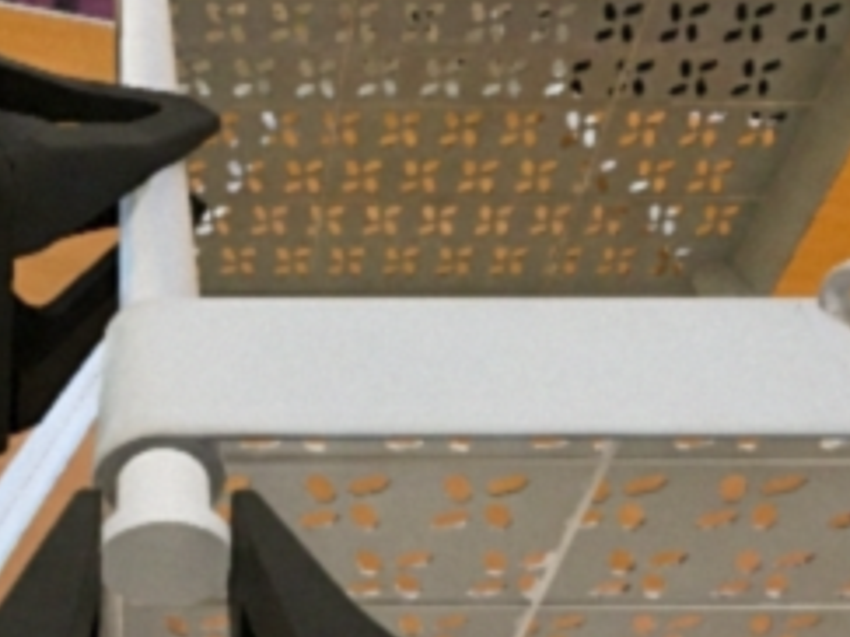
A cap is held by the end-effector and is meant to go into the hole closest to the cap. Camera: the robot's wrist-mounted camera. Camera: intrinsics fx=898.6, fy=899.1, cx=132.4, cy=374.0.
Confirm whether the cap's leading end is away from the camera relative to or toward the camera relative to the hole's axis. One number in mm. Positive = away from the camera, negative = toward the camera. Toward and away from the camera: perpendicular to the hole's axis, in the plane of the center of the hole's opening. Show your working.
Leading end at (162, 477), hole at (162, 483)
Gap along the axis ≈ 0.7 mm
Pushed straight in, it lands at (162, 473)
Its miss has a component of 9.9 px toward the camera
Scale that way ≈ 4.59 px/mm
Offset = 9.9 / 4.59 = 2.2 mm
Answer: -2.2
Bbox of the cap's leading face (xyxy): [117, 445, 207, 507]
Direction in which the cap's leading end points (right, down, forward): [0.00, -0.65, 0.76]
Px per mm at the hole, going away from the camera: 4.5
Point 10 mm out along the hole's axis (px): (164, 538)
